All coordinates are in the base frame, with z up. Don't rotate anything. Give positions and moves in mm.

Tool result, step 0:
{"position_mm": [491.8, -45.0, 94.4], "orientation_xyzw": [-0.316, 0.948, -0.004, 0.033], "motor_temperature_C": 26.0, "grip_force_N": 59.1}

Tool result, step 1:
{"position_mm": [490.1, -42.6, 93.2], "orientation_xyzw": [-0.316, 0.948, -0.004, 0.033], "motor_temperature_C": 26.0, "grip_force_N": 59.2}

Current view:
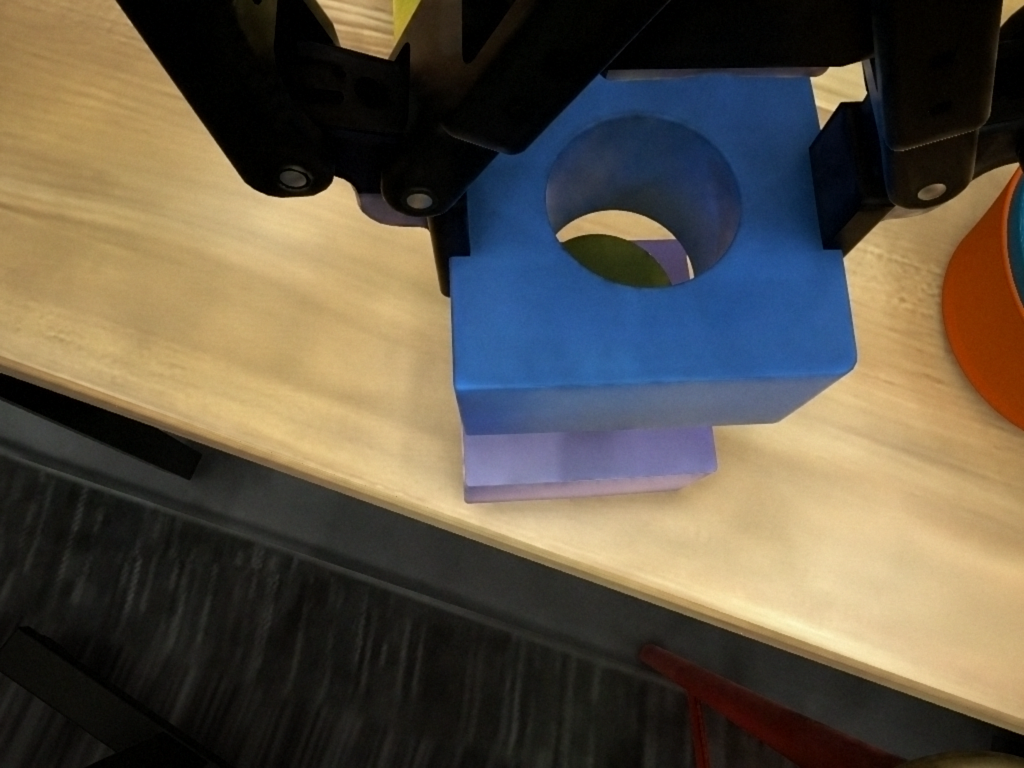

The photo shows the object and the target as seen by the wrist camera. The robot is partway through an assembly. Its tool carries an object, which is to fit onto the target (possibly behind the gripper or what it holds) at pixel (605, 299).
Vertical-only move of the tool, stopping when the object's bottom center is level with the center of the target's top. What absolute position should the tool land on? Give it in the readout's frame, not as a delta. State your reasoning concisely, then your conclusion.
Now at [490.1, -42.6, 93.2]
Move by [0.0, 0.0, -8.8]
x: 490.1 + 0.0 = 490.1
y: -42.6 + 0.0 = -42.6
z: 93.2 - 8.8 = 84.4
Final answer: [490.1, -42.6, 84.4]

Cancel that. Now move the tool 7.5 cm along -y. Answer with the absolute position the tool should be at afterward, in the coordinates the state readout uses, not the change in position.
[490.1, -117.6, 93.2]
